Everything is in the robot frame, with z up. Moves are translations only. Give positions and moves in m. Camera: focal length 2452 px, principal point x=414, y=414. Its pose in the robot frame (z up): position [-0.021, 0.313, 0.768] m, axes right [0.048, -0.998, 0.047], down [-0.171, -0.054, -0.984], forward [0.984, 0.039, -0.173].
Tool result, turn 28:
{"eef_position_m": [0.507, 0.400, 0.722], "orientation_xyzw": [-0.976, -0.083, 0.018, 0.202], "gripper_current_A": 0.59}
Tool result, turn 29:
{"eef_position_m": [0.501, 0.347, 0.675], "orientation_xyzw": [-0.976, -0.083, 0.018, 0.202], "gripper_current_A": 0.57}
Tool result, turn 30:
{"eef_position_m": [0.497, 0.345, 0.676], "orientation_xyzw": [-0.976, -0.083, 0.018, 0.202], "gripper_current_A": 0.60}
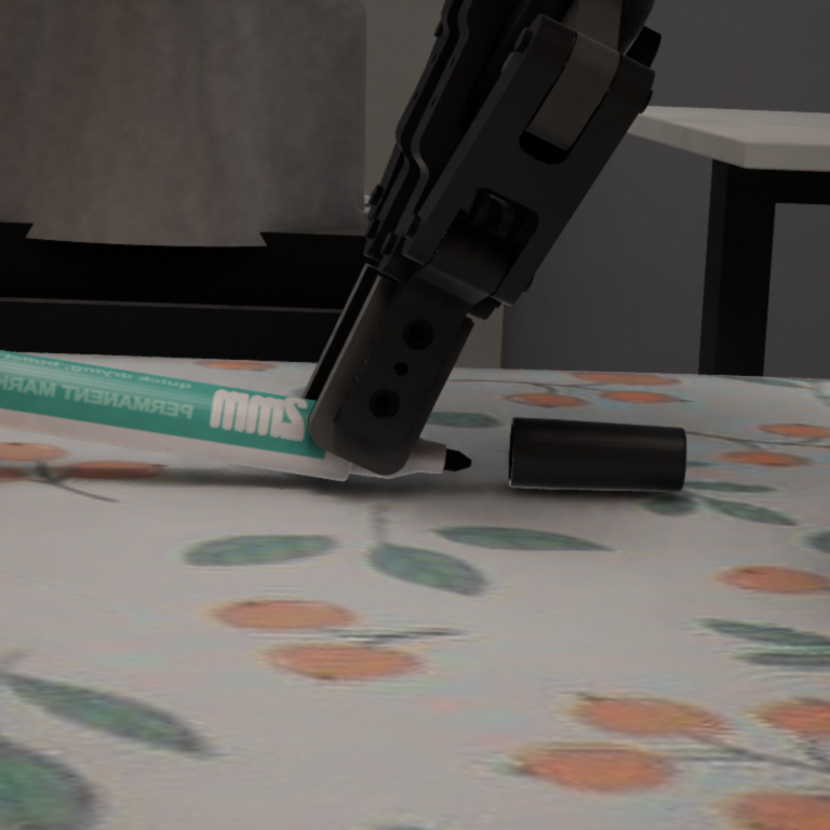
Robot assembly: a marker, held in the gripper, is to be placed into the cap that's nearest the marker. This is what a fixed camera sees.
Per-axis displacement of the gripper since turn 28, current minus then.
[-0.010, -0.055, -0.046]

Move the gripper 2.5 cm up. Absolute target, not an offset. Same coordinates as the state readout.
[0.497, 0.345, 0.701]
